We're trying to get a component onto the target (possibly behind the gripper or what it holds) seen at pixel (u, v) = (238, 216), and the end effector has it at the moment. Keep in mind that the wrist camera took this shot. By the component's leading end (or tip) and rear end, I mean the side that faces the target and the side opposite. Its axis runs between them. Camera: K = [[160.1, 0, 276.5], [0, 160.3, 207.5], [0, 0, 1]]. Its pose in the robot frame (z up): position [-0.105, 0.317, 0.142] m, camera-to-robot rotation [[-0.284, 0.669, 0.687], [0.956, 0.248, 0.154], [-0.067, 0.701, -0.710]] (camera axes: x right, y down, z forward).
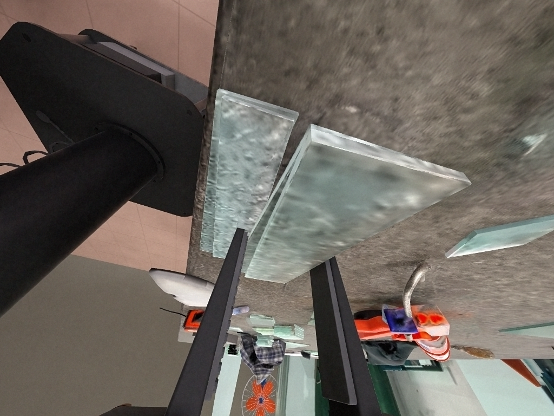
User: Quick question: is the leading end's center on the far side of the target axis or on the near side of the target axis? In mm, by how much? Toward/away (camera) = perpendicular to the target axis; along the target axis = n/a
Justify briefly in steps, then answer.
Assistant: Leading end at (277, 245), target at (238, 216)
Gap along the axis ≈ 28.3 mm
Pushed straight on, it lands at (280, 213)
Its miss has a component of 11.2 px to the near side
Scale that way ≈ 0.87 px/mm
Offset = 11.2 / 0.87 = 12.9 mm
Final answer: Near side, 12.9 mm

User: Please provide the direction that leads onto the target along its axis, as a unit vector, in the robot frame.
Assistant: [0.00, 0.00, -1.00]

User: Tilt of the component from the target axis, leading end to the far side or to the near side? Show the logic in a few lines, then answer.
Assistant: If it were straight, the component would be seen about 58° from end-on
It's seen about 69° from end-on
Its rear end leans 69 - 58 = 11° to the far side, so its leading end points to the near side
Final answer: Near side

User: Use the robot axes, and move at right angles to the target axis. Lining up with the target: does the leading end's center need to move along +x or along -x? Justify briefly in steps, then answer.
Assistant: Move right ≈ -31.0 mm, along [-0.07, 1.00, 0.00]
Move to the far side ≈ 12.8 mm, along [1.00, 0.07, 0.00]
x: -31.0 × -0.07 + 12.8 × 1.0 = 15.0 mm
Final answer: +x

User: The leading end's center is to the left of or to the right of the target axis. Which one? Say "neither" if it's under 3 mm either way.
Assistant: Right

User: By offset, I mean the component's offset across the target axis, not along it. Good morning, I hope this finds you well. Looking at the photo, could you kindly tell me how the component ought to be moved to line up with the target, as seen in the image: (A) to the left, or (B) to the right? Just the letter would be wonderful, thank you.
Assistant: A

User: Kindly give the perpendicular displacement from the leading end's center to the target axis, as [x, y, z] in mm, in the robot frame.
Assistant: [15.1, -30.0, 0.0]

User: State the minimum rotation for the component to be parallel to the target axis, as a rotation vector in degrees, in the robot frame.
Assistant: [1, -11, 0]
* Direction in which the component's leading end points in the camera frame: [0.10, -0.82, 0.56]
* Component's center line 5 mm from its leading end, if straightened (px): (277, 253)
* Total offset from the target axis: 33.6 mm
